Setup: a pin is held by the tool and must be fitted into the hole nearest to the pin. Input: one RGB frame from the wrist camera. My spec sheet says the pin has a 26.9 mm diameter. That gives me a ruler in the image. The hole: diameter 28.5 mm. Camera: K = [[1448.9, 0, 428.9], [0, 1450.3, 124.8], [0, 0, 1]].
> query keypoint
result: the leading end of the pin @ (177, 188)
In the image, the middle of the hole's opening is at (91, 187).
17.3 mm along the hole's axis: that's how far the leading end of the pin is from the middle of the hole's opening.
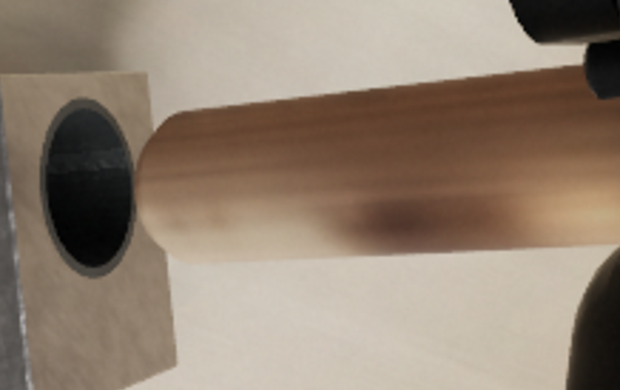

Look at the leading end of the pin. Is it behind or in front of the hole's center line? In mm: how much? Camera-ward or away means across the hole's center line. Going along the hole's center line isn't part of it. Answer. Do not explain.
0.4 mm in front
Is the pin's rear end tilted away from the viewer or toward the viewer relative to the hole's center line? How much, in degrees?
13 degrees toward
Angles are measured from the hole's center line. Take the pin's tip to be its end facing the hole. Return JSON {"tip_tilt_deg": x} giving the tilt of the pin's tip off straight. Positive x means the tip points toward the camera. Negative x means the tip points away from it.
{"tip_tilt_deg": -13}
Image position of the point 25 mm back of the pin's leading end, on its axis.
(292, 179)
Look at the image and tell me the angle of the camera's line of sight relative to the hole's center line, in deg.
59
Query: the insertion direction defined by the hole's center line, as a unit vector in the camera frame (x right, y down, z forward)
[-0.95, 0.09, 0.31]
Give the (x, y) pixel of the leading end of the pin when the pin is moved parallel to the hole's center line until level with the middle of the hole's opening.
(90, 196)
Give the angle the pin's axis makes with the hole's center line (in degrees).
13
